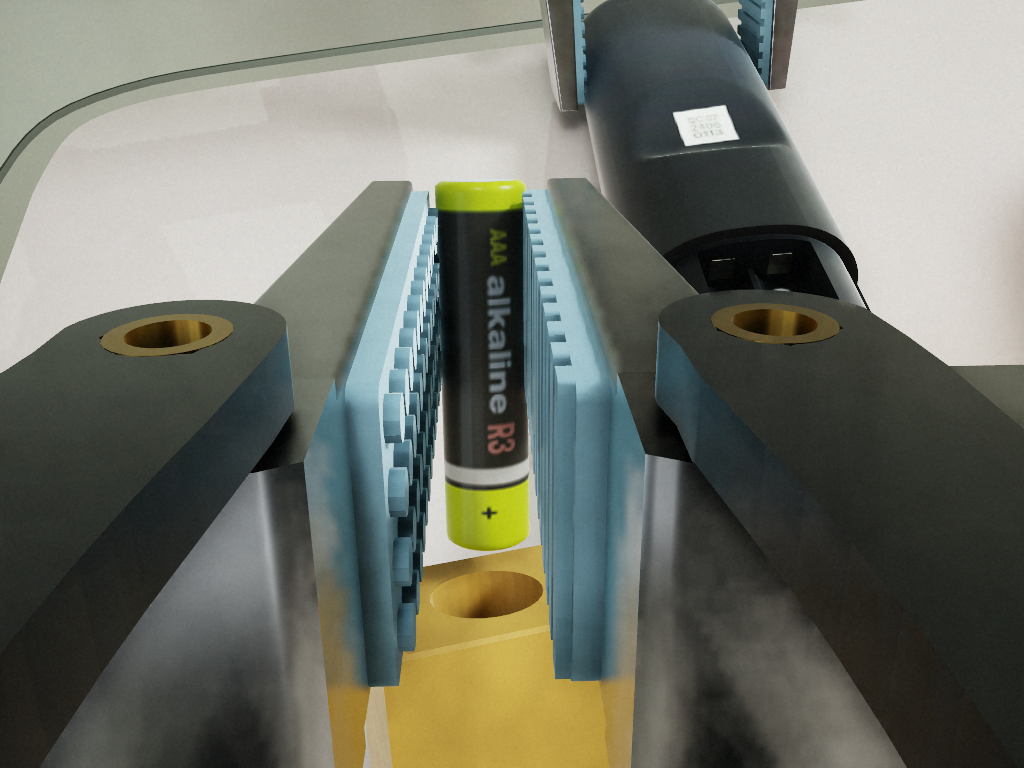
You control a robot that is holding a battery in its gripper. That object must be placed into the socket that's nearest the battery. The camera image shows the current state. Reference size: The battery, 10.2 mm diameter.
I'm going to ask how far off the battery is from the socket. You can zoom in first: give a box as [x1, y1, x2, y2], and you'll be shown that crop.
[350, 230, 800, 680]
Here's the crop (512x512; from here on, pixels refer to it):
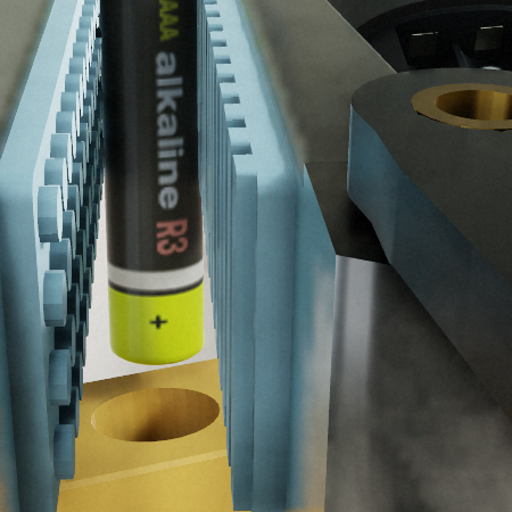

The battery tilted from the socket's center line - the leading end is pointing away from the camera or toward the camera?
Away

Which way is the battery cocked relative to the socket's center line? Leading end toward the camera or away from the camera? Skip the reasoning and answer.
Away

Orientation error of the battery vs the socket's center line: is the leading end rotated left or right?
Left

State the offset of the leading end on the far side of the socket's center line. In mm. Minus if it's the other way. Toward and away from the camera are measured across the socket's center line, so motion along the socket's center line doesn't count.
7.6

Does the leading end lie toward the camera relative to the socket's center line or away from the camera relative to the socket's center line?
Away

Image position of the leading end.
(157, 357)

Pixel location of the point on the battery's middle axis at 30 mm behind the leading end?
(151, 85)

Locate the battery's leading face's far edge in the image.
(155, 340)

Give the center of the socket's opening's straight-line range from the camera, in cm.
11.7 cm

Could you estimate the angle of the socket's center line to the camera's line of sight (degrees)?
66°

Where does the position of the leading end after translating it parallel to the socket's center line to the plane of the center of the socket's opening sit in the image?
(159, 384)

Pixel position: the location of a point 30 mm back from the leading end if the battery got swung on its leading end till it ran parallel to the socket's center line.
(134, 84)
